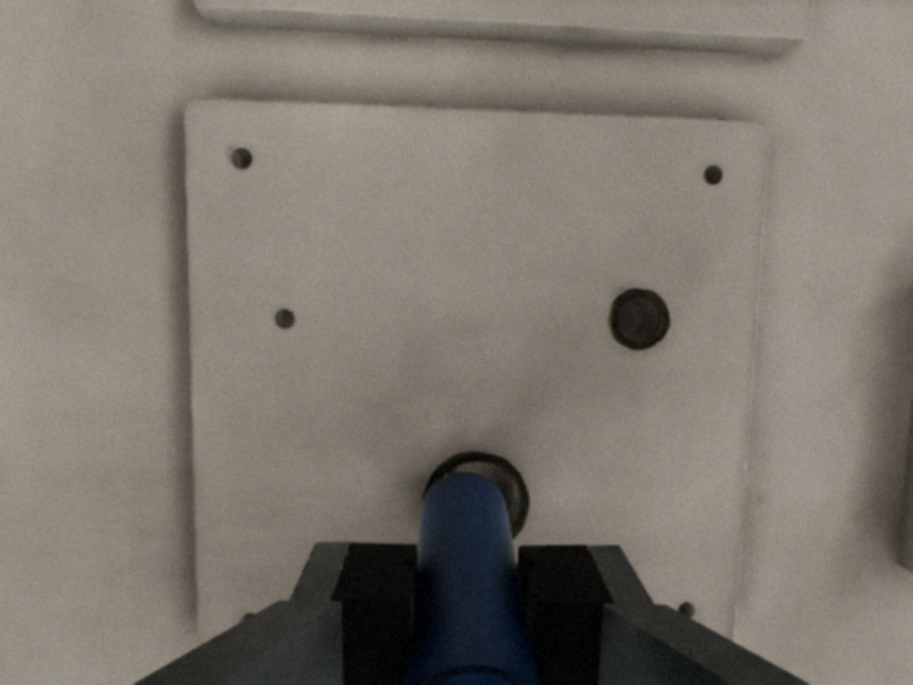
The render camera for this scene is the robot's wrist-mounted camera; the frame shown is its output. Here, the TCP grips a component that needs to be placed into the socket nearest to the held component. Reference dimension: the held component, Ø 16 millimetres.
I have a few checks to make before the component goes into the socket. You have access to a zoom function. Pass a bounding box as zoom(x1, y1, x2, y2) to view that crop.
zoom(270, 305, 650, 685)
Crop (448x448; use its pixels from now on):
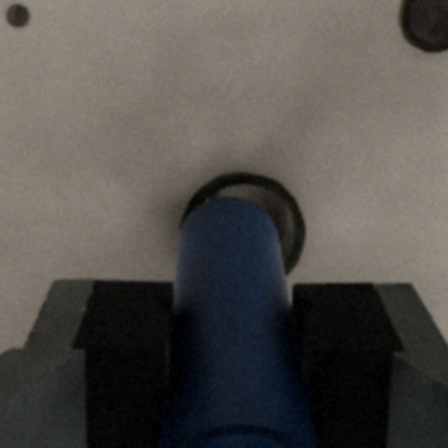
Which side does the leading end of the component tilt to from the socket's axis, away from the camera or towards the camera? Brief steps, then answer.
If it were straight, the component would be seen about 22° from end-on
It's seen about 28° from end-on
Its tail end leans 28 - 22 = 6° away from the camera, so its leading end points towards the camera
=> Towards
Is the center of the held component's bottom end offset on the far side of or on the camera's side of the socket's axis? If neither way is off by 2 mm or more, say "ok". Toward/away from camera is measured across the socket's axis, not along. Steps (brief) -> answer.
Leading end at (228, 241), socket at (243, 235)
Gap along the axis ≈ 6.9 mm
Pushed straight in, it lands at (224, 226)
Its miss has a component of 14.1 px towards the camera
Scale that way ≈ 5.66 px/mm
Offset = 14.1 / 5.66 = 2.5 mm
=> Camera's side
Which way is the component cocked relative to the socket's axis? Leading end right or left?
Right
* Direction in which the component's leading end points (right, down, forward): [-0.01, -0.22, 0.98]
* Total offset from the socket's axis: 3.6 mm
